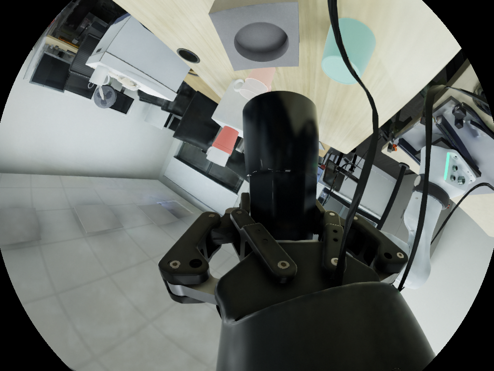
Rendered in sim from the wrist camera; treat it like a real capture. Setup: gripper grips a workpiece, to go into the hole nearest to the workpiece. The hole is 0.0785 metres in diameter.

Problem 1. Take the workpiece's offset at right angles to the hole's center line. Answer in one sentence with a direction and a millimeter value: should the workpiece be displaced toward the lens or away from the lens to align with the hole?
It should be displaced 6.0 mm away from the lens.

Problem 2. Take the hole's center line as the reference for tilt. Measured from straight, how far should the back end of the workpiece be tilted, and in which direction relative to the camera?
3°, away from the camera

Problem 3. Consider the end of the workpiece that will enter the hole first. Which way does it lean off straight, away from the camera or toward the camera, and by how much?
Away from the camera, 3°

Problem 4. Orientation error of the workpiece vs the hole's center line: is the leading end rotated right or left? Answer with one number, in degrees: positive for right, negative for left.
-1

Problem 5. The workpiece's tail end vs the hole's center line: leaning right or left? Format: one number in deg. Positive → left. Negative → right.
-1

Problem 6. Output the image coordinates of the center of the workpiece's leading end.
(280, 114)

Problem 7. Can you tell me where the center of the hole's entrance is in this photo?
(261, 43)

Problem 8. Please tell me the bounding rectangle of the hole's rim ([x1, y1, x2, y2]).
[234, 22, 289, 61]

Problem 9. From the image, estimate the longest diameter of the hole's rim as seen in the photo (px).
55

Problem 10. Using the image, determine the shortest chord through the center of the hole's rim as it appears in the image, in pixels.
40

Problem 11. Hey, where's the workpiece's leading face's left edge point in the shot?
(242, 115)

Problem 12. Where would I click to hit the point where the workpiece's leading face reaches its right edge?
(316, 116)

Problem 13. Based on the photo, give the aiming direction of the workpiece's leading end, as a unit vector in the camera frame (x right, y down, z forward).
[0.04, -0.98, 0.18]

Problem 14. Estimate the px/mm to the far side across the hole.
0.5

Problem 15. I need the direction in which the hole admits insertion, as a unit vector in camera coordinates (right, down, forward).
[0.04, -0.99, 0.12]

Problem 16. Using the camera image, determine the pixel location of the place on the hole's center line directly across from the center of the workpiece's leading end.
(261, 117)

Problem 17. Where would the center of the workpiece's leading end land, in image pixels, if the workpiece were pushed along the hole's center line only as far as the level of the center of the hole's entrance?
(275, 40)

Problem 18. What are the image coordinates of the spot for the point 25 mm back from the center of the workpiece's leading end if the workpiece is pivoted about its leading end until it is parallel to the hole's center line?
(280, 136)
